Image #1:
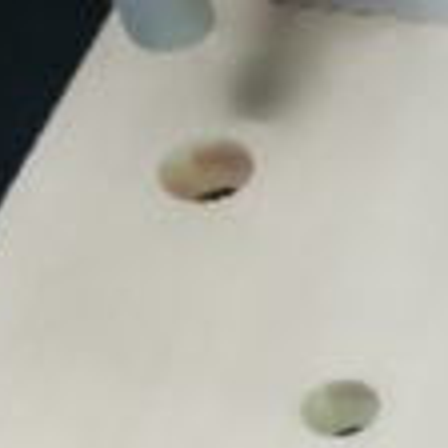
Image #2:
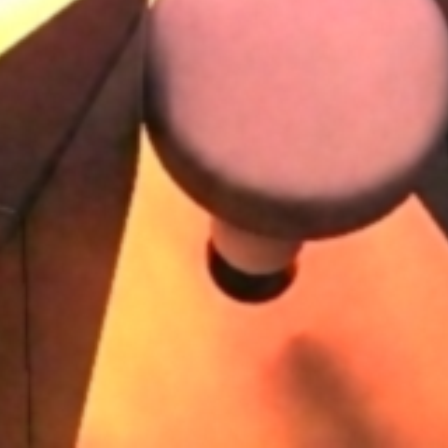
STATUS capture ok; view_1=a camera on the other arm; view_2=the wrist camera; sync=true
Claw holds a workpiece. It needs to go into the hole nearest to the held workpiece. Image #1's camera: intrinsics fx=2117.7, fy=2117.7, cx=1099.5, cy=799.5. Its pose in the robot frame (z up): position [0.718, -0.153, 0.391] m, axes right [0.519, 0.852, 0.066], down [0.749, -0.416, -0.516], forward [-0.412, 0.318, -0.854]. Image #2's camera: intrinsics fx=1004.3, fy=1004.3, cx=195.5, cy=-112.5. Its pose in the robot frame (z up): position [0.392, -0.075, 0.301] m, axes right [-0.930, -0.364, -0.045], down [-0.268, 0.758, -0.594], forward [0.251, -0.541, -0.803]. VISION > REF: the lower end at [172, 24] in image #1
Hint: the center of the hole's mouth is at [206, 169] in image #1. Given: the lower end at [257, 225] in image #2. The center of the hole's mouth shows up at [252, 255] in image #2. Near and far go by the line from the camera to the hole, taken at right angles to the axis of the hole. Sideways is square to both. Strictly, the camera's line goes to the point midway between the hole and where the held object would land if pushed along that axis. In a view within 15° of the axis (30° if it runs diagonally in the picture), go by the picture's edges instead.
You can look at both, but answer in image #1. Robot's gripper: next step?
Swing the workpiece's top 2 deg right and 4 deg towards the camera, pivoting on its lower end. Move the workpiece 3 mm left and 2 mm towards the camera. Then push it straight in.
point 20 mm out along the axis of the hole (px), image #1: [170, 74]
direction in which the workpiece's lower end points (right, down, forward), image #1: [0.00, 0.55, 0.83]
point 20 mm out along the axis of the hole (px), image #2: [252, 215]
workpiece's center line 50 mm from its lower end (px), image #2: [295, 69]
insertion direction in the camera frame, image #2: [0.05, 0.59, 0.80]
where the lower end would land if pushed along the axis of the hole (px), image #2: [257, 278]
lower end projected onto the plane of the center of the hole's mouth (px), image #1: [221, 155]
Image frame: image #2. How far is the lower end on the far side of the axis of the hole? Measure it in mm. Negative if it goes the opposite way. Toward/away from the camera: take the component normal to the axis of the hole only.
-4
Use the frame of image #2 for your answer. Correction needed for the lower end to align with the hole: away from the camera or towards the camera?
away
